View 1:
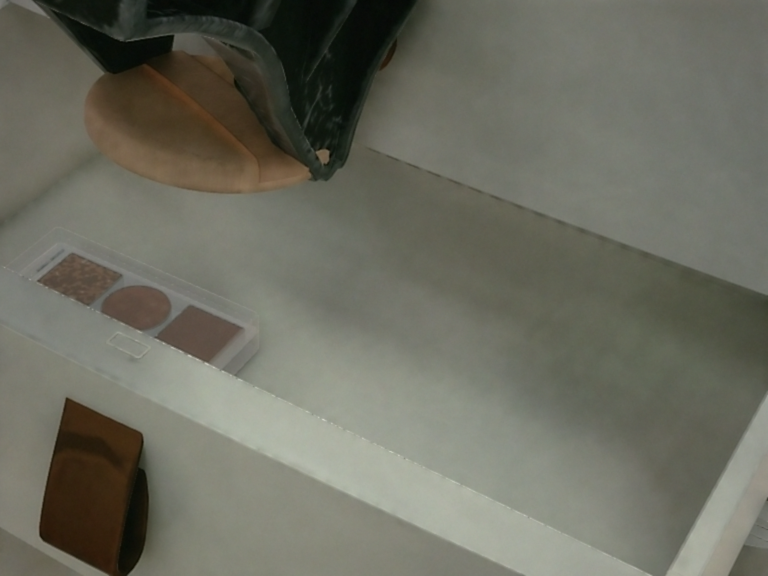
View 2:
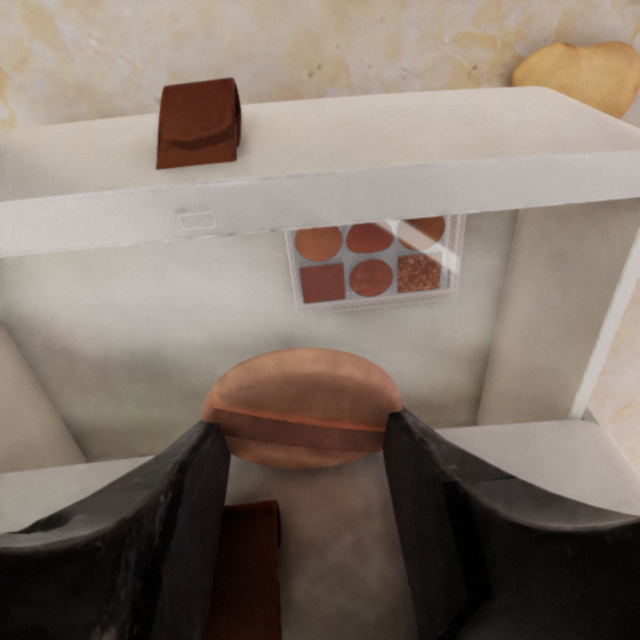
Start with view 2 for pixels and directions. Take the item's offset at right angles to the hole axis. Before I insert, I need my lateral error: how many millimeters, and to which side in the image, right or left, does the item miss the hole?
22 mm, right
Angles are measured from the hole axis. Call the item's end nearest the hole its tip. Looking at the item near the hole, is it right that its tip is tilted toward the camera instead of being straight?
Yes
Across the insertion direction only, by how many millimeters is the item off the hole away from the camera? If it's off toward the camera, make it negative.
+6 mm
